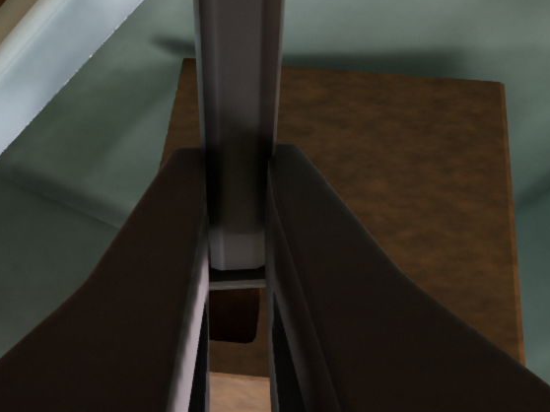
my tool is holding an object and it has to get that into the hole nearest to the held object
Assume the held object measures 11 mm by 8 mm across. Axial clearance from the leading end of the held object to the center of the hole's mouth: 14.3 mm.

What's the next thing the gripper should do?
Swing the object's back end 16 degrees away from the viewer, pivoting on its leading end. Turn it 10 degrees clockwise, as seen from its back end. Shift the object 1.8 mm to the left and 3.5 mm away from the viewer. Then push it straight in.
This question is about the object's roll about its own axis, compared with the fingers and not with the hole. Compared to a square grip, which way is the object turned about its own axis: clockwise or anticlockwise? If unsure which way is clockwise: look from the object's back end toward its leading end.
anticlockwise
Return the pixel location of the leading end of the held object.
[224, 259]
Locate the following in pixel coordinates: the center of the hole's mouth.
[210, 308]
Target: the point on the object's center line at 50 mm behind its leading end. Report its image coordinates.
[219, 12]
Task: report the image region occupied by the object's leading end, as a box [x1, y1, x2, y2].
[175, 225, 274, 295]
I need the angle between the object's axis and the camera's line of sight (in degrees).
23 degrees
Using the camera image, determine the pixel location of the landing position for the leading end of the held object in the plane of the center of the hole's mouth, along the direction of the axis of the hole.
[225, 331]
